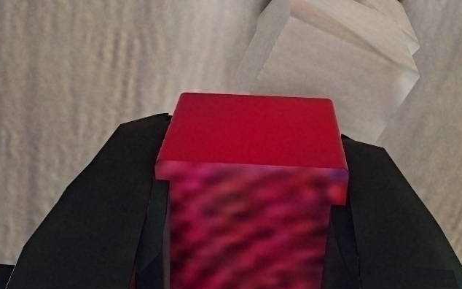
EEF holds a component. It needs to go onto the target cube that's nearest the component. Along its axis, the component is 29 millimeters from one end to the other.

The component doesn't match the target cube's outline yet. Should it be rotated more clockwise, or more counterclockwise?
It should be rotated more clockwise.
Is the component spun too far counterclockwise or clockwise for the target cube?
Counterclockwise
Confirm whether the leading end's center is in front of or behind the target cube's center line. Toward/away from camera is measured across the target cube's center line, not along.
behind
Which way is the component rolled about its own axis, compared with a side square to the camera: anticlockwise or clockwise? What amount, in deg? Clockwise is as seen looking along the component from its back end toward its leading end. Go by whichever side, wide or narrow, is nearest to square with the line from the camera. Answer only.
anticlockwise, 1°
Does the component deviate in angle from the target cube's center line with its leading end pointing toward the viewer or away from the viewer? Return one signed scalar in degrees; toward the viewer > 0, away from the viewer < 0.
-6
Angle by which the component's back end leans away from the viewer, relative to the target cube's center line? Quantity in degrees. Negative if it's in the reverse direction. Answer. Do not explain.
-6
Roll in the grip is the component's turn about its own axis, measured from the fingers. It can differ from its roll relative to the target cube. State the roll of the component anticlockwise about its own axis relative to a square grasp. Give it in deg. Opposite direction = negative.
2
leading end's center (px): x=253, y=164
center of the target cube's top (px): x=321, y=105
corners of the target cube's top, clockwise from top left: x=290, y=14, x=422, y=76, x=349, y=184, x=227, y=133
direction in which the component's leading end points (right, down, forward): [0.05, -0.46, 0.89]
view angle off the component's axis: 27°
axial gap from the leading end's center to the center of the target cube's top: 15.6 mm
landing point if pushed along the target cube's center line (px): x=255, y=124
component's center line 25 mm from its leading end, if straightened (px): x=249, y=248
